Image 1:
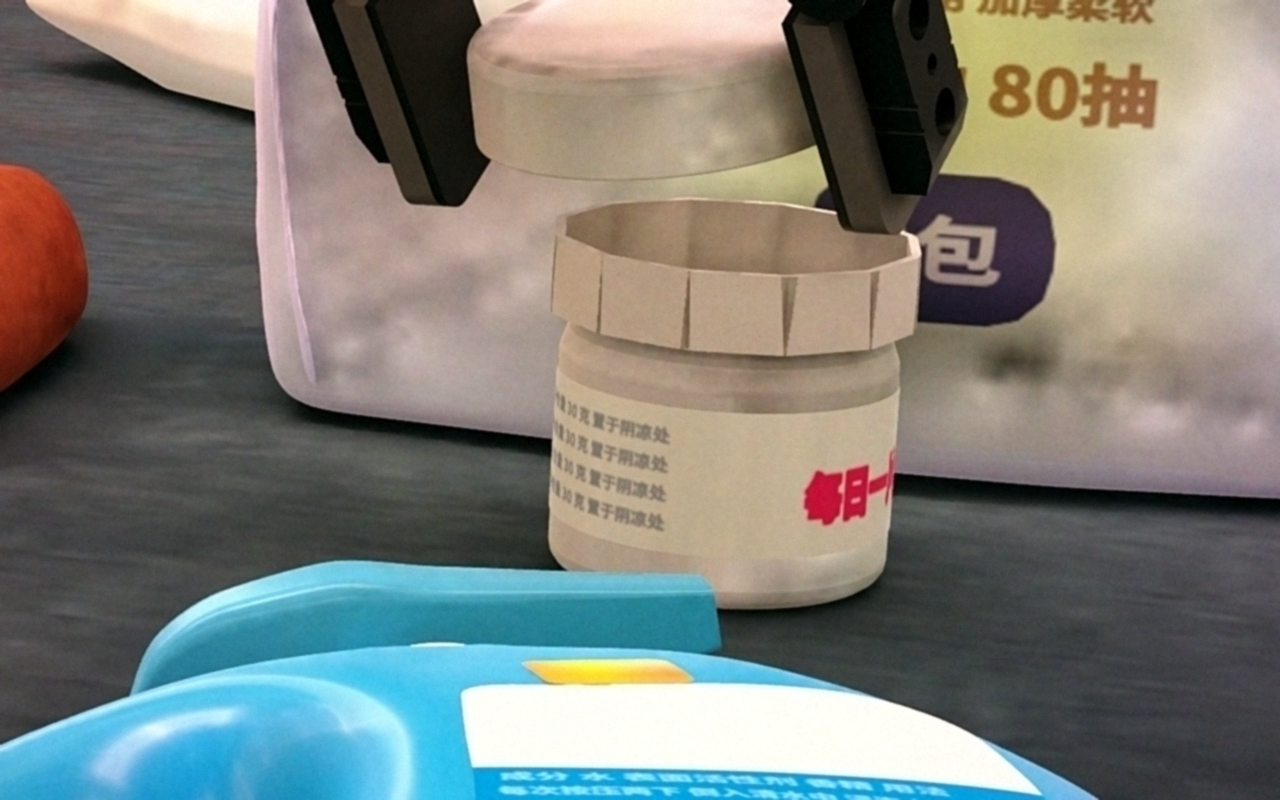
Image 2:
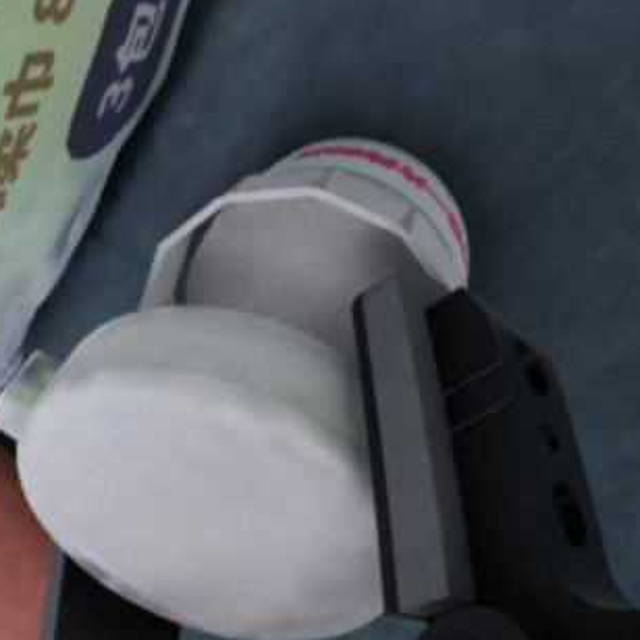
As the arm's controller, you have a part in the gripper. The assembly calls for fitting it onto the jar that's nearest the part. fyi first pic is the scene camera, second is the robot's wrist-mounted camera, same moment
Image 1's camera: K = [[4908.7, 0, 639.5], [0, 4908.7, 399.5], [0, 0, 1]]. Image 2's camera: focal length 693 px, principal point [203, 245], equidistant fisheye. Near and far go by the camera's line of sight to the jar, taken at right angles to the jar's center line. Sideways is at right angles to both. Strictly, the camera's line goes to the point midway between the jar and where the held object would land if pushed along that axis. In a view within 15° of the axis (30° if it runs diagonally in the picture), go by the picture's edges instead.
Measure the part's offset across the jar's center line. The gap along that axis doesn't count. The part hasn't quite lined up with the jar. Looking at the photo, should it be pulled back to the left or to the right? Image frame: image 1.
It should be pulled back to the right.
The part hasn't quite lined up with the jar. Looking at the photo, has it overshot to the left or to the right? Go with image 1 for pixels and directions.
It has overshot to the left.
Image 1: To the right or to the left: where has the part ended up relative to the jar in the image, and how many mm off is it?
To the left, 10.3 mm
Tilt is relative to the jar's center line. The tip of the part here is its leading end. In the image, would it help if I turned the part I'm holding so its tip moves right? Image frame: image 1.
No
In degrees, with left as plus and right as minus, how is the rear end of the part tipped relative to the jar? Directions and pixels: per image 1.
+8.6°
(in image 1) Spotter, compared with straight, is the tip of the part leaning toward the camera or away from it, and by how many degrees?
Away from the camera, 6.3°
